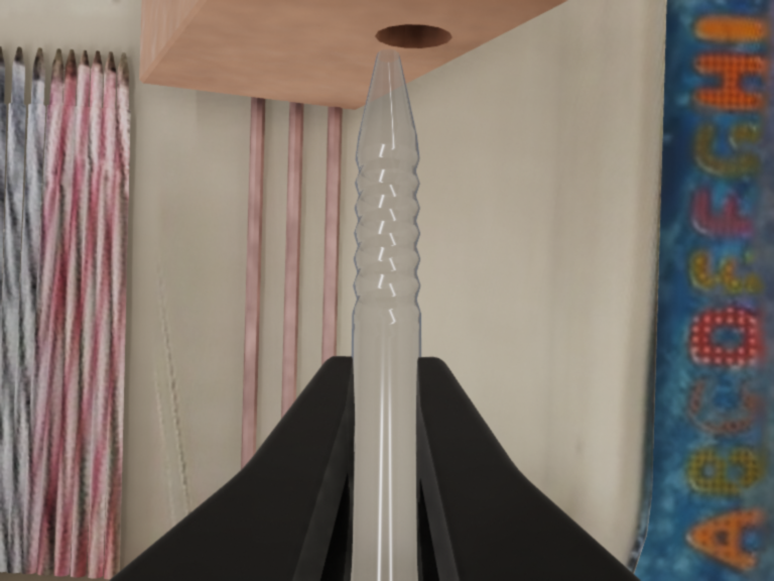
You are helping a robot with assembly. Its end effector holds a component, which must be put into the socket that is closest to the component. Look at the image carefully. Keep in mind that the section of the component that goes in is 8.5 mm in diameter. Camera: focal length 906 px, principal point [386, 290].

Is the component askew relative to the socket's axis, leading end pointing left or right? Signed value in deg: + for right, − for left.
-1

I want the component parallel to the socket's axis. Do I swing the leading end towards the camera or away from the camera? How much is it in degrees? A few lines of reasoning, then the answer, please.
If it were straight, the component would be seen about 74° from end-on
It's seen about 55° from end-on
Its back end leans 74 - 55 = 19° towards the camera, so its leading end points away from the camera
Final answer: towards, 19°

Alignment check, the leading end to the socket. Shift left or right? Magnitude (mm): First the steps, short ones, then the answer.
Leading end at [388, 55], socket at [413, 36]
Gap along the axis ≈ 2.5 mm
Pushed straight in, it lands at [388, 39]
Its miss has a component of 25.1 px left
Scale that way ≈ 6.49 px/mm
Offset = 25.1 / 6.49 = 3.9 mm
Final answer: right, 3.9 mm
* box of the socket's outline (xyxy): [375, 24, 452, 48]
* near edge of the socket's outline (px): [414, 24]
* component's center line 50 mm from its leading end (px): [386, 368]
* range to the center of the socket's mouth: 14.4 cm
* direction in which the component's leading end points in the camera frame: [0.00, -0.94, 0.34]
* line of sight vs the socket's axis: 73°
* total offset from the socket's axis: 4.2 mm
